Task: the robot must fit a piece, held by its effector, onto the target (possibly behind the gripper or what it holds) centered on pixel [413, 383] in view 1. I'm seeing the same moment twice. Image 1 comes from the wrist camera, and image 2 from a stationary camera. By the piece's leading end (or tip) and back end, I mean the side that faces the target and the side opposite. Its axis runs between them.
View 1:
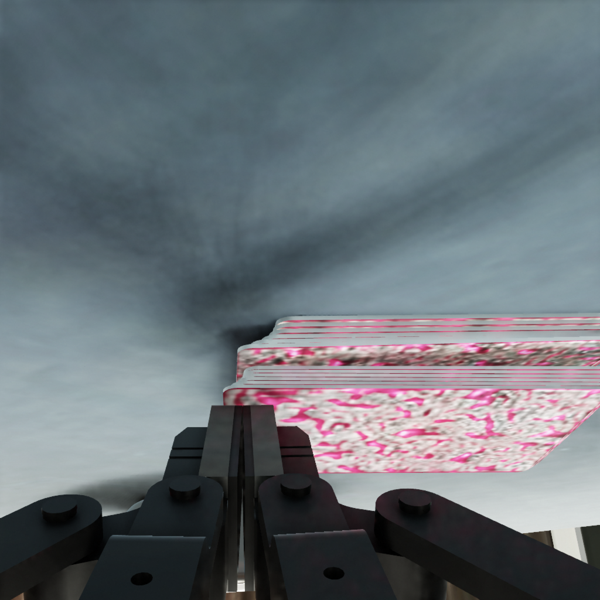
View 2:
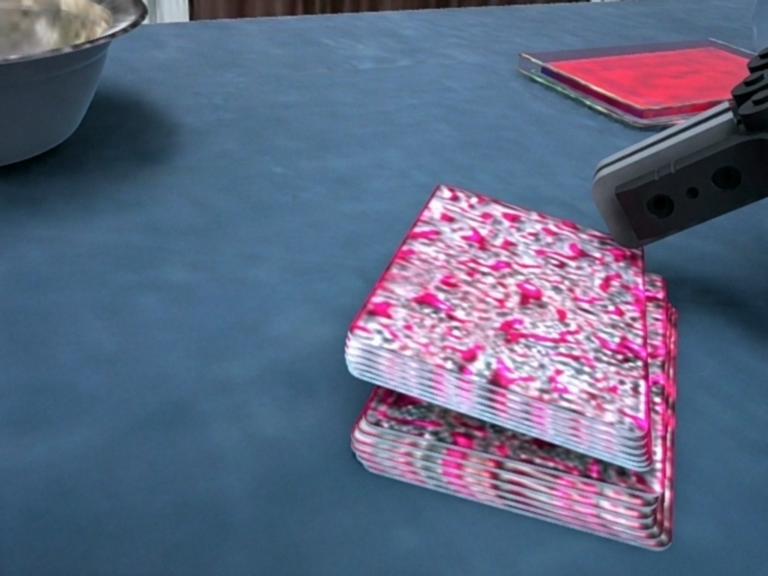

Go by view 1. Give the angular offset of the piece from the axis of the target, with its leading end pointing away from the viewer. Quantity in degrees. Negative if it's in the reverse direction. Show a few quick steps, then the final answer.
If it were straight, the piece would be seen about 77° from end-on
It's seen about 68° from end-on
Its back end leans 77 - 68 = 9° toward the viewer, so its leading end points away from the viewer
Answer: 9
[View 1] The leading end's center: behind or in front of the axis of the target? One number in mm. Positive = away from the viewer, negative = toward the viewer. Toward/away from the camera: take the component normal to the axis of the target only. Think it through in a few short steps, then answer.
View 1: leading end at (414, 417), target at (413, 383)
View 2: leading end at (519, 309), target at (535, 339)
Let g be the gap along the axis, d the offset away from view 1's camera, and s the offset to the right in view 1
s ≈ -0.8 mm
In view 1 it looks 8.6 mm out along the axis: 0.96 g + 0.28 d = 8.6
In view 2 it looks -4.9 mm across the axis (right is positive): -0.97 d + 0.24 s = -4.9
Solving: g = 7.5 mm, d = 4.9 mm
Answer: 4.9
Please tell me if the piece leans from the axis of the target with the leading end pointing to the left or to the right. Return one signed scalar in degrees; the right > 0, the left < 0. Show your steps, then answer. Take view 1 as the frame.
Leading end at (414, 417)
10 mm back along its center line: (419, 455)
If it were straight, that would be at (419, 456)
The difference has a component of 0.2 px to the left
At about 4.04 px/mm, that's 0.2 / 4.04 = 0.0 mm
Its back end leans asin(0.0 / 10) = 0° that way
Answer: 0
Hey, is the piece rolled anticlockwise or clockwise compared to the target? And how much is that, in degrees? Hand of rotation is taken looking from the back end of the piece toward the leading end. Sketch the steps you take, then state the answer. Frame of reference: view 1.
Across its leading end, its midline runs from (242, 418) to (580, 416)
Matched to the target, that would run from (242, 415) to (577, 419)
So it's rolled about 2° anticlockwise
Answer: Anticlockwise, 2 degrees
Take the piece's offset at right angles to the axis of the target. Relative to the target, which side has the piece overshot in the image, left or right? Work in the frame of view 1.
Left
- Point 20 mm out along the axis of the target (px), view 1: (423, 462)
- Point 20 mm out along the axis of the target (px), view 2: (549, 265)
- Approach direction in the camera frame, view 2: [-0.06, 0.86, 0.51]
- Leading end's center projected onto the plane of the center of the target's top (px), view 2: (514, 336)
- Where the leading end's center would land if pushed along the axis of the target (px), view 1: (410, 389)
